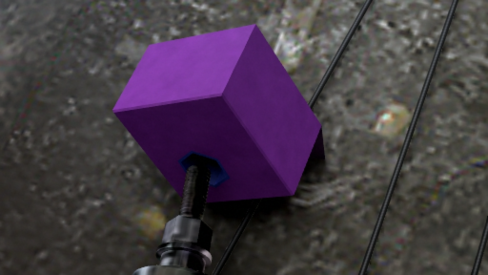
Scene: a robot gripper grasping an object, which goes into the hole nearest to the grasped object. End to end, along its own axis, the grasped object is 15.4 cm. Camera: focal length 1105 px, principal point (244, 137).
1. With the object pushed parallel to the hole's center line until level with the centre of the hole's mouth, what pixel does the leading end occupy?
(201, 164)

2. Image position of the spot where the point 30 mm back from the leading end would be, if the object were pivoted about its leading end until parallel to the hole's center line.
(162, 246)

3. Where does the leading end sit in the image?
(199, 169)

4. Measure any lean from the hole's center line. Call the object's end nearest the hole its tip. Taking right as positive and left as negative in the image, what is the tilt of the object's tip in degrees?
-13.5°

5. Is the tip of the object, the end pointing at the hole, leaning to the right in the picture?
No

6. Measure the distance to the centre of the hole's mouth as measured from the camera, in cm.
34.2 cm

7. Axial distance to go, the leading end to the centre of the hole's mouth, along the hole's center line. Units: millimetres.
2.1 mm

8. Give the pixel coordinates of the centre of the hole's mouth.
(203, 169)

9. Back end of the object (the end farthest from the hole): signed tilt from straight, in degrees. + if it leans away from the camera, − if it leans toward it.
5.5°

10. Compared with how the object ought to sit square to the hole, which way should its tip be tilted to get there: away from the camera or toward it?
Away from the camera

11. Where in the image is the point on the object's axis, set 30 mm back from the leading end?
(183, 258)
